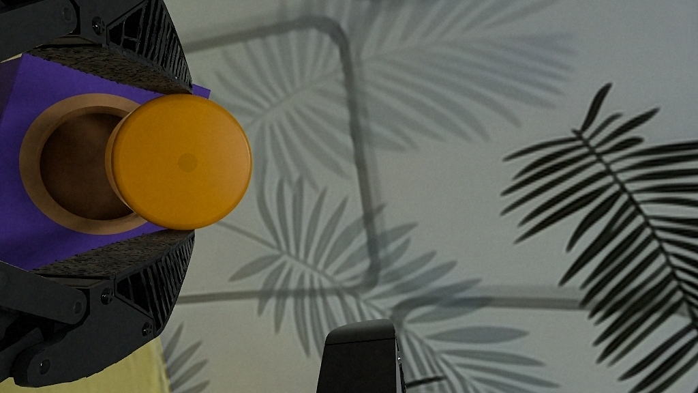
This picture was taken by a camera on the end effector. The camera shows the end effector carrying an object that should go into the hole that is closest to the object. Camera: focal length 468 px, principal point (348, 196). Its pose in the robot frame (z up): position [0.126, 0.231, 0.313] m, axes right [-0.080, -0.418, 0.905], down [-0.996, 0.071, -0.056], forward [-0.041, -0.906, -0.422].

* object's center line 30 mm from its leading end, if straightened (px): (181, 156)

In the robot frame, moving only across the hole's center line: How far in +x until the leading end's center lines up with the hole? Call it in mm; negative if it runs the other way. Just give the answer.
2.2

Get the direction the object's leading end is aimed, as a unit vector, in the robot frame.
[0.08, -0.56, -0.82]

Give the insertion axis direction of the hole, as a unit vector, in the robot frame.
[0.00, -0.59, -0.81]
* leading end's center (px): (170, 161)
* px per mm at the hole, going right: 2.3

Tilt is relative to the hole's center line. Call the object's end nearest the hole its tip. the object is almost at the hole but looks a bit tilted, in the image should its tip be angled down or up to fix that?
its tip should be angled down.

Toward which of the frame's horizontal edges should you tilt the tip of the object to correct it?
Toward the bottom edge
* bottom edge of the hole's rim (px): (104, 222)
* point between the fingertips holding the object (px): (187, 162)
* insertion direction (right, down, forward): [-0.48, 0.00, 0.87]

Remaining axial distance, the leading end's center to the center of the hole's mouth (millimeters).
Unclear when looking along the axis: probably 15 to 42 mm. A side view would help.
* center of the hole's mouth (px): (104, 164)
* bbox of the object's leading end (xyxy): [104, 103, 227, 219]
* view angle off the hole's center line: 4 deg

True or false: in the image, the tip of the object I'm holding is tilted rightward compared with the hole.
False

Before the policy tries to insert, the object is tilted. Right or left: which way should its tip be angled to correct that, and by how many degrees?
Right, 2 degrees
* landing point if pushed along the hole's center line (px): (162, 165)
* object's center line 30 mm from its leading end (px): (184, 162)
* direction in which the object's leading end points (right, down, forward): [-0.52, -0.07, 0.85]

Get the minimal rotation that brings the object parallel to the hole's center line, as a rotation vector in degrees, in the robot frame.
[-2, 4, -3]
